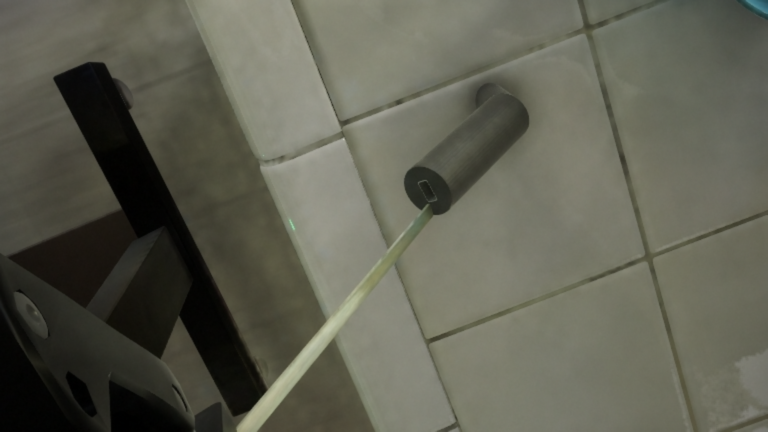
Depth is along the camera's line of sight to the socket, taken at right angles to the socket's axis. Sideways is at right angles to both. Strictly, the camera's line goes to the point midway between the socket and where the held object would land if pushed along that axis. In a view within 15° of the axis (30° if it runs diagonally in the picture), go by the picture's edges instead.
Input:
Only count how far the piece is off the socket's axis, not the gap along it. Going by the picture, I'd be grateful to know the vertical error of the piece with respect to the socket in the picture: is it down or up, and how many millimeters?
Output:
Down, 5.4 mm
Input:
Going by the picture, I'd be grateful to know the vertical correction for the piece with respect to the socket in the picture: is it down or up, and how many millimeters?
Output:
Up, 5.4 mm
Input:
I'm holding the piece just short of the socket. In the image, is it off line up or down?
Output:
down
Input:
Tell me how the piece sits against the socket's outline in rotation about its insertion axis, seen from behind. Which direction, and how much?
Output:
Clockwise, 14 degrees
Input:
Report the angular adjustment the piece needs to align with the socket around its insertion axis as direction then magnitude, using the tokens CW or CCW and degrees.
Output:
CCW 14
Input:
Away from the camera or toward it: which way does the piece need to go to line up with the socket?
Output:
toward
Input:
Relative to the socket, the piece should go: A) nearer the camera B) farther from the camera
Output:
A
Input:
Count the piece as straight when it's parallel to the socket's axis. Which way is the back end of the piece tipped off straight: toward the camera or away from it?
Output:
The back end is tipped toward the camera.
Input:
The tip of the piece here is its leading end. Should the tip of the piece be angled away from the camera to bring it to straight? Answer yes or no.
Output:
no
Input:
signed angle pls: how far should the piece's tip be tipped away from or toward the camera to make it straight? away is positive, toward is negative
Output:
-13°
